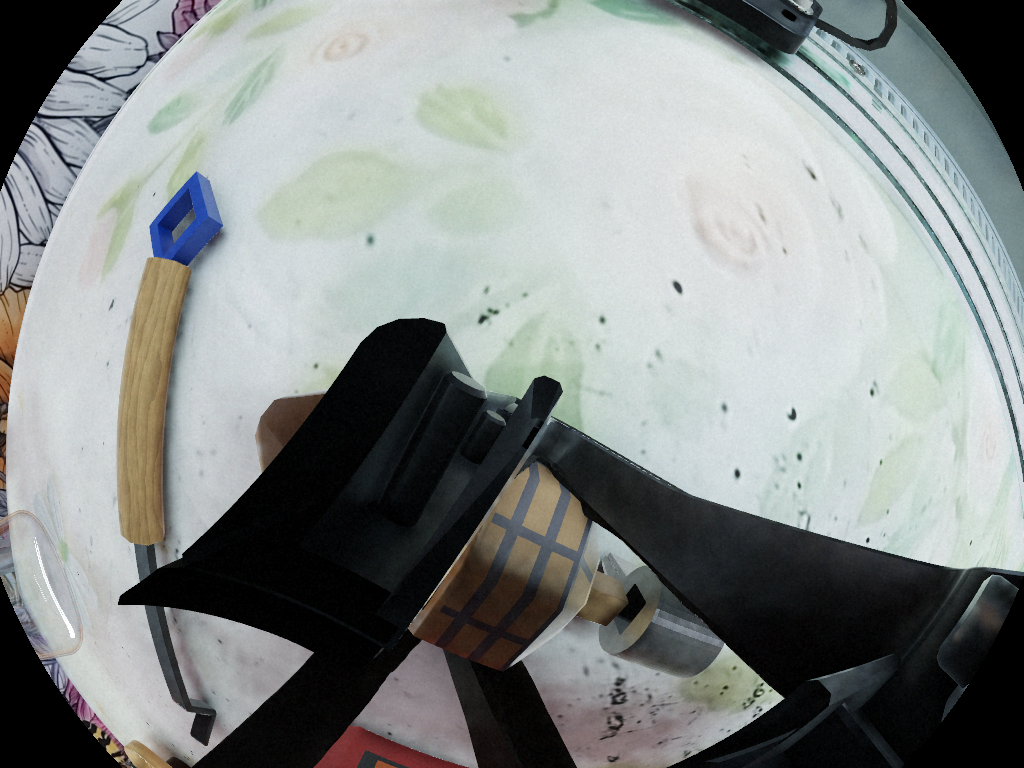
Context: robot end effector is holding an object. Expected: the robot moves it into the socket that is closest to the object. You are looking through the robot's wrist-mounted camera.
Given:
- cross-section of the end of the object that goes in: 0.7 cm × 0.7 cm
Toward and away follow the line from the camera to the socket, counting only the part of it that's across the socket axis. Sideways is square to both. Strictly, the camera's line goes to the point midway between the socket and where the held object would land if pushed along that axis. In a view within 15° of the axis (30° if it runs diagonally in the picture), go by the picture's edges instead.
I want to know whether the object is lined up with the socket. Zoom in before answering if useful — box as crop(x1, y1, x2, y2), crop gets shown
crop(500, 470, 700, 670)
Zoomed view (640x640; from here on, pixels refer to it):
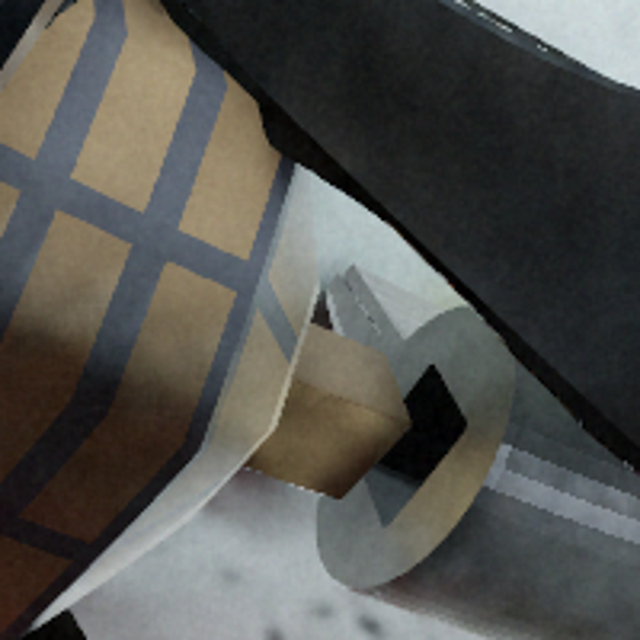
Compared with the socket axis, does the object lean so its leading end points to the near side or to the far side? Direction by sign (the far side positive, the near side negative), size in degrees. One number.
6
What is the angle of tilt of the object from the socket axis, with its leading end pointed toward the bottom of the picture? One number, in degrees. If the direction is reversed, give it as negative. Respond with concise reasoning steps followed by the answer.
Leading end at (365, 427)
20 mm back along its center line: (73, 308)
If it were straight, that would be at (74, 285)
The difference has a component of 20.4 px toward the bottom of the picture
At about 17.95 px/mm, that's 20.4 / 17.95 = 1.1 mm
Its back end leans asin(1.1 / 20) = 3° that way, so its leading end points toward the top of the picture
=> -3
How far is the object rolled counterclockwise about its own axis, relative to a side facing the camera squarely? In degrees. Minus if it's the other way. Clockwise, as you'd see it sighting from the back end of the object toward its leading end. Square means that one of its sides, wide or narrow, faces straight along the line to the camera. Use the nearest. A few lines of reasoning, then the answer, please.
Across its leading end, its midline runs from (330, 465) to (401, 387)
Square to the camera, that would run from (341, 480) to (388, 374)
So it's rolled about 32° clockwise
=> -32
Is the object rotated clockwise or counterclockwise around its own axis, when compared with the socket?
clockwise
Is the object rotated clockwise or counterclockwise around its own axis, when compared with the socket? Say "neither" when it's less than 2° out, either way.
clockwise
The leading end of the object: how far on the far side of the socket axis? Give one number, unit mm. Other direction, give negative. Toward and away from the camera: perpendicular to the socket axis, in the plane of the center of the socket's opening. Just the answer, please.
2.3
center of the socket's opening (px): (409, 444)
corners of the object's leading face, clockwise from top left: (387, 351), (416, 425), (341, 504), (320, 428)
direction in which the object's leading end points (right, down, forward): [0.86, 0.50, 0.07]
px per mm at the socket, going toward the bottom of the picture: 17.0
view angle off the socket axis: 61°
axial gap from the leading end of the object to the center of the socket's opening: 2.0 mm
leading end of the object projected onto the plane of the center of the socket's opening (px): (391, 438)
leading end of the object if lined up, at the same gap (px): (382, 432)
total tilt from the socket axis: 7°
